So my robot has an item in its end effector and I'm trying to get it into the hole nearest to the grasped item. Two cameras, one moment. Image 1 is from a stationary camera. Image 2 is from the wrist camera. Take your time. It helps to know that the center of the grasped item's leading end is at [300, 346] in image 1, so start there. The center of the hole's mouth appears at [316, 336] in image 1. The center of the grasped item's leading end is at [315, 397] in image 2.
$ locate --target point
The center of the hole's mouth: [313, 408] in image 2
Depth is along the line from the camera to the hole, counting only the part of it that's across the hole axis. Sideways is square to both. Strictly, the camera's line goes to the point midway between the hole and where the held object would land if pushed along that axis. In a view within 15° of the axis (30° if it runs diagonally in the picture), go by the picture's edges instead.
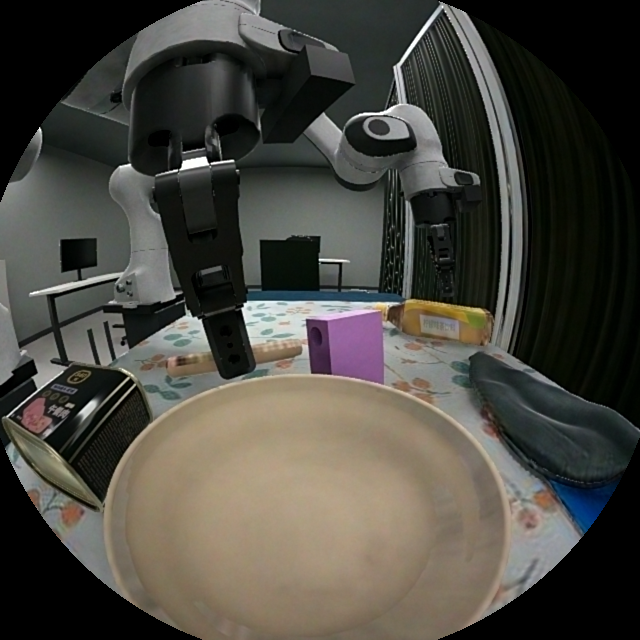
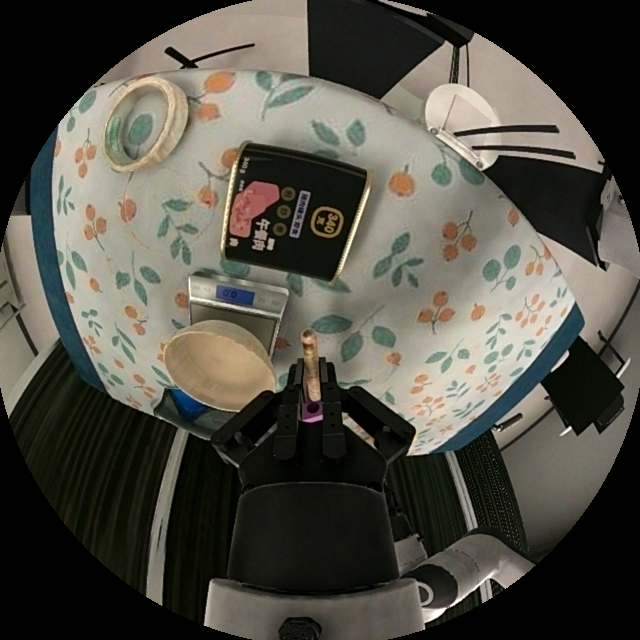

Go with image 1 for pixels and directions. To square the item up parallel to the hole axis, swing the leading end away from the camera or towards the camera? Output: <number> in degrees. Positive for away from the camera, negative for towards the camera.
10

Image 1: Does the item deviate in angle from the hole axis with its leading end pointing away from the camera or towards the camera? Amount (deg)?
Towards, 10°

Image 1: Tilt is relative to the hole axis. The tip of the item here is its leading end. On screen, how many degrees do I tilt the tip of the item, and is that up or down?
2°, up

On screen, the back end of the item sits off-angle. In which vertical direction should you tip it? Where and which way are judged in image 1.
Down

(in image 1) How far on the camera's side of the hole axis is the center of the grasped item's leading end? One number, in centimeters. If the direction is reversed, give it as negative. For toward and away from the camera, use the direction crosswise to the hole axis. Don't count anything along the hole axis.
-0.76

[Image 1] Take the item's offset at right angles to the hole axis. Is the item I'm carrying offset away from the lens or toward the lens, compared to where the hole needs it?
It's offset away from the lens.
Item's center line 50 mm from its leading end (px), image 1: [223, 359]
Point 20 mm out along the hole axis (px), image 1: [289, 342]
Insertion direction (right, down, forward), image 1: [0.81, -0.14, 0.57]
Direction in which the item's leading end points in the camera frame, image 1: [0.90, -0.13, 0.43]
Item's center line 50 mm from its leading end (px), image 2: [312, 363]
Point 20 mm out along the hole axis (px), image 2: [308, 397]
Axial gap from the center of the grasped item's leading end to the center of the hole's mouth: 0.90 cm
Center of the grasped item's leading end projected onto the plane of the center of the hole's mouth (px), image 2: [317, 402]
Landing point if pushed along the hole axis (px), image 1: [311, 343]

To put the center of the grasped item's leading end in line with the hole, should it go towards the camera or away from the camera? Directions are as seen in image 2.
Towards

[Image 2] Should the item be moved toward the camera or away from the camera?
toward the camera
